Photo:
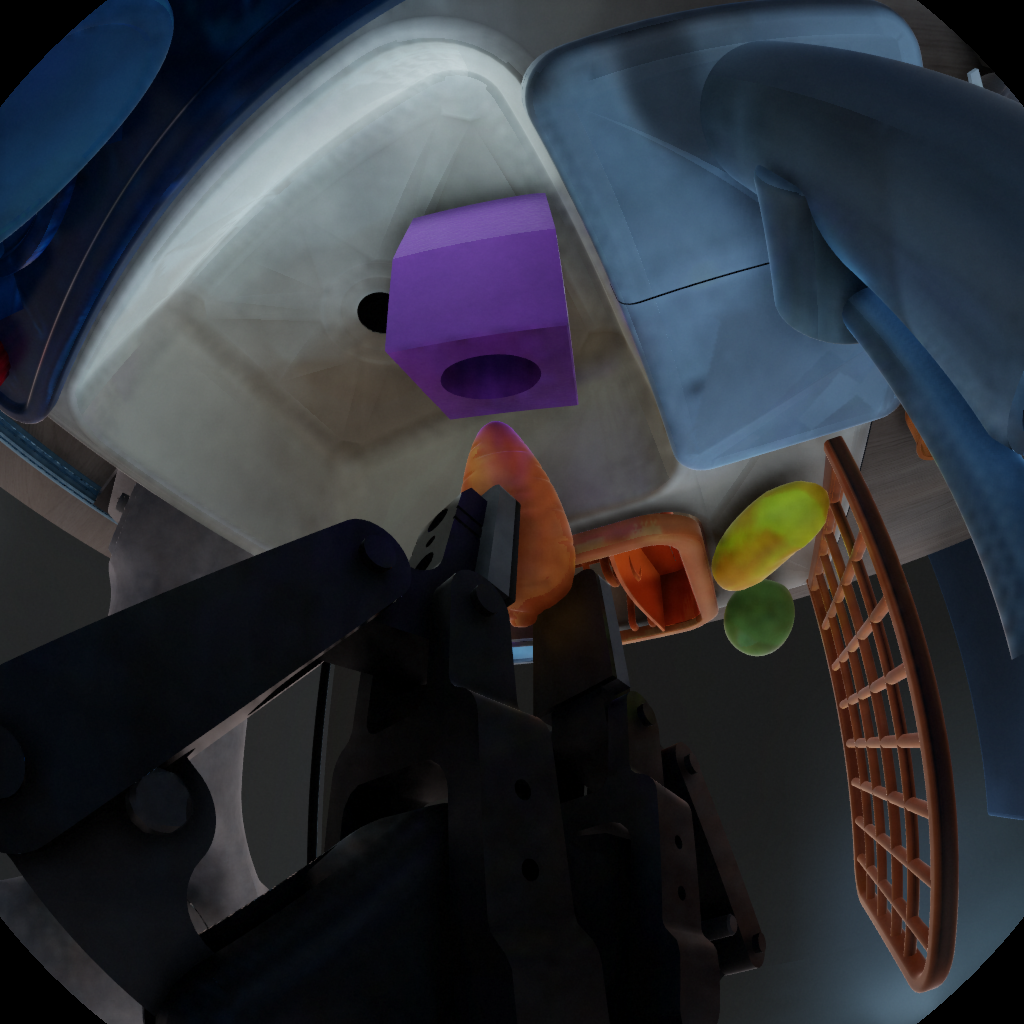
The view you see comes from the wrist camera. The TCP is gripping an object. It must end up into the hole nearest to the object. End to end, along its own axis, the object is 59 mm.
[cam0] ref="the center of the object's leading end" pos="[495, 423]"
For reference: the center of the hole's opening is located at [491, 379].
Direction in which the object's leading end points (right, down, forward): [-0.15, -0.95, 0.27]
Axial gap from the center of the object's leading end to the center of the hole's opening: 0.64 cm
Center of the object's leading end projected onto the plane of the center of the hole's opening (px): [494, 403]
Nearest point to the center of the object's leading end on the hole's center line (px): [492, 401]
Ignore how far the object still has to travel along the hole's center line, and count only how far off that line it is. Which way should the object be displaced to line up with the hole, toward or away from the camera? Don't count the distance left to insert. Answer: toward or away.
toward
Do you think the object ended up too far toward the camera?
No
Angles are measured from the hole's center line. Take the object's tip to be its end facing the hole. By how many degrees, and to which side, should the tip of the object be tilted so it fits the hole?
6° to the right
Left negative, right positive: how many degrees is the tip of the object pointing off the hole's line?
-6°
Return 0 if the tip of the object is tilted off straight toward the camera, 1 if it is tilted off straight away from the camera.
1
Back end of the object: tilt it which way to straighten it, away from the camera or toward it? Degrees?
Away from the camera, 7°
